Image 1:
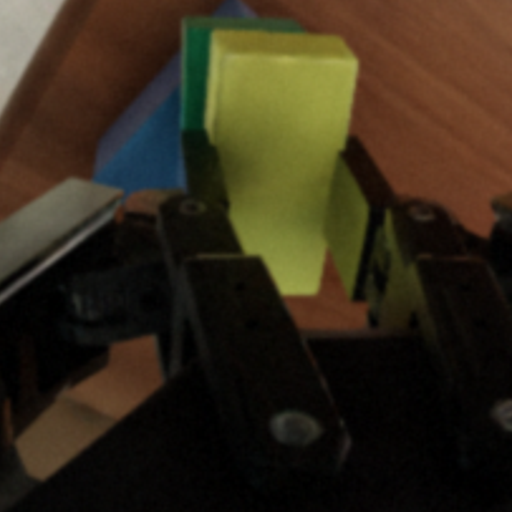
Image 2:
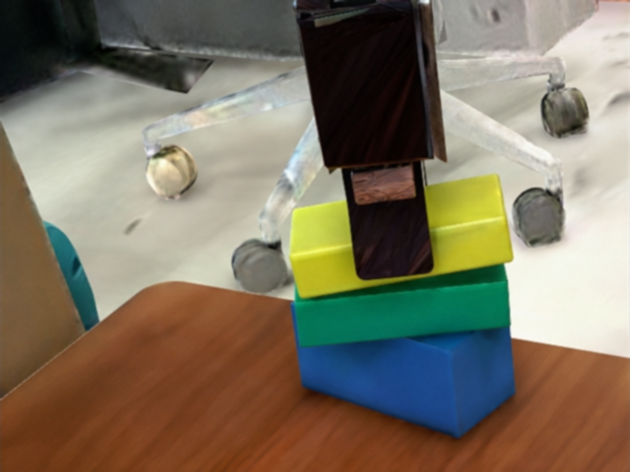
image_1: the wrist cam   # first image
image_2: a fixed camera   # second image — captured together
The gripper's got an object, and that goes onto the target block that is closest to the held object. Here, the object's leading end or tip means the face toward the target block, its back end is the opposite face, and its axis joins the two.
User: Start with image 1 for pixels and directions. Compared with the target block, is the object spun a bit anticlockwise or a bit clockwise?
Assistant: clockwise
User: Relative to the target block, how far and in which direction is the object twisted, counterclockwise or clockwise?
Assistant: It's twisted 2° clockwise.
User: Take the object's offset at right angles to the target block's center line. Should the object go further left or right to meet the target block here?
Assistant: left
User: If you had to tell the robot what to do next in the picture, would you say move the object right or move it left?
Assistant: I'd say move it left.
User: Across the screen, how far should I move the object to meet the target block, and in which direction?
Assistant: 5 mm to the left
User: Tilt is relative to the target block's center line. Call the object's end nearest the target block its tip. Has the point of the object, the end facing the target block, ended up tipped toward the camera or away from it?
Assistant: Toward the camera
